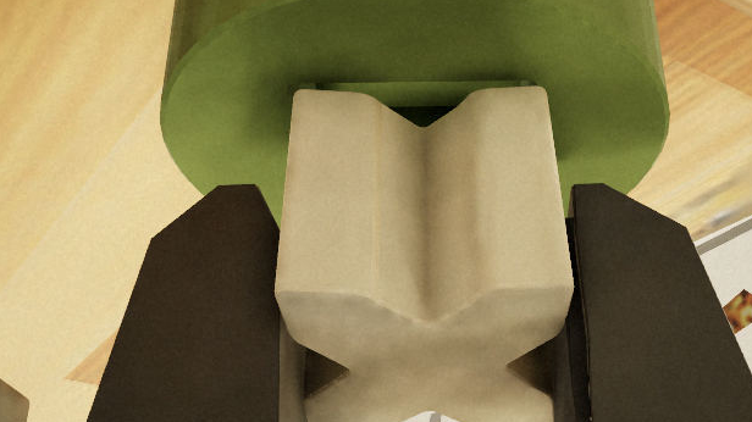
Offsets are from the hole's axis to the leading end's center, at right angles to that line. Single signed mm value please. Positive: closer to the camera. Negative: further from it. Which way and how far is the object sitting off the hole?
3.8
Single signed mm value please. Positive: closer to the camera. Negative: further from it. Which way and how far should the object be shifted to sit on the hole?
-3.8
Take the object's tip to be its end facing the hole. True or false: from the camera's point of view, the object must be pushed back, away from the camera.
True
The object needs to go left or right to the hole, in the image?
Left
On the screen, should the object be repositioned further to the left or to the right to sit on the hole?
It should be repositioned further to the left.
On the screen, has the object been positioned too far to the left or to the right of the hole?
It has been positioned too far to the right.
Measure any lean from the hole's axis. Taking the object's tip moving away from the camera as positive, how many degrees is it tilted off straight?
12°
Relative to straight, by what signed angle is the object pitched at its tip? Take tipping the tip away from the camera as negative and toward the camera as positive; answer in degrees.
-12°
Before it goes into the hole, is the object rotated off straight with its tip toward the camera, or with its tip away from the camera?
It's rotated with its tip away from the camera.
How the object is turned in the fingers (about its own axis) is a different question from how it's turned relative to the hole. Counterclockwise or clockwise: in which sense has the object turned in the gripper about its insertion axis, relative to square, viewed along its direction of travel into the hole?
Clockwise
